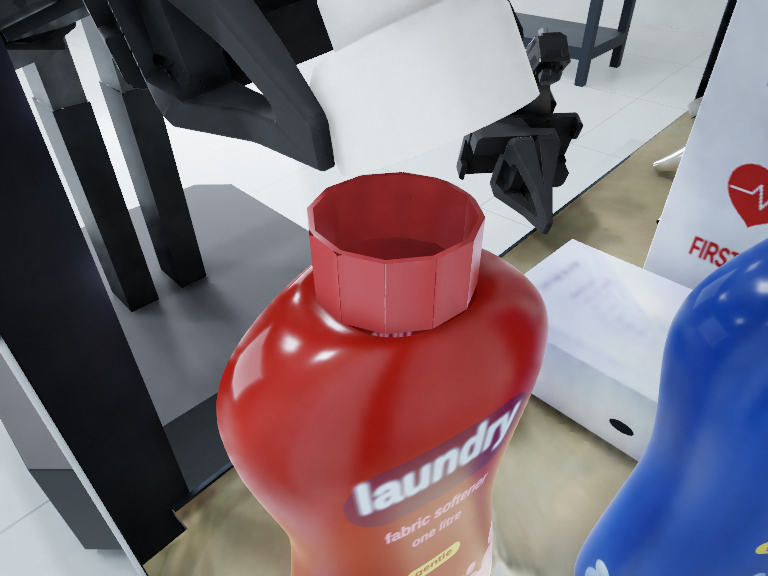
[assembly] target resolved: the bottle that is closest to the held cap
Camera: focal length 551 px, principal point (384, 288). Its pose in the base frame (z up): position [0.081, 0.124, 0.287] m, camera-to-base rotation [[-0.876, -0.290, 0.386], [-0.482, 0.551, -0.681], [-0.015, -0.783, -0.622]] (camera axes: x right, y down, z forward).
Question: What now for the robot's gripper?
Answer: Swing the held cap's upper end 22° right and 18° closer to the camera, pivoting on its lower end. Shift the held cap 8.8 mm left and 5.8 mm closer to the camera. Then guide it straight on.
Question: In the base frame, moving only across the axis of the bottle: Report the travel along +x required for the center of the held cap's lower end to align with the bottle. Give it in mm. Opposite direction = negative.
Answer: +5.4
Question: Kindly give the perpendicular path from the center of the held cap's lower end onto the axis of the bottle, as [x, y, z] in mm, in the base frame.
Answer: [5.4, 9.0, 0.0]
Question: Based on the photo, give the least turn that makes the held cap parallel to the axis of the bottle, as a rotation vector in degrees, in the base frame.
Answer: [-5, -28, 0]
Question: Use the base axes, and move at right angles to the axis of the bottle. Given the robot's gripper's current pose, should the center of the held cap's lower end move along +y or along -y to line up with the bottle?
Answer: +y
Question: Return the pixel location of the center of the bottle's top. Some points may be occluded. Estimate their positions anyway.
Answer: (394, 211)
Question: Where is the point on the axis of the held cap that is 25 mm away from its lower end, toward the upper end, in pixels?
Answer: (392, 17)
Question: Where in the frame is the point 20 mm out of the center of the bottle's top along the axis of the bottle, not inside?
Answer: (394, 127)
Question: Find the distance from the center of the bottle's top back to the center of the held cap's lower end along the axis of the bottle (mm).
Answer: 16.2 mm
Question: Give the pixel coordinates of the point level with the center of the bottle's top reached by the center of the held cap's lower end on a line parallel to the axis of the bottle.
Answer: (432, 199)
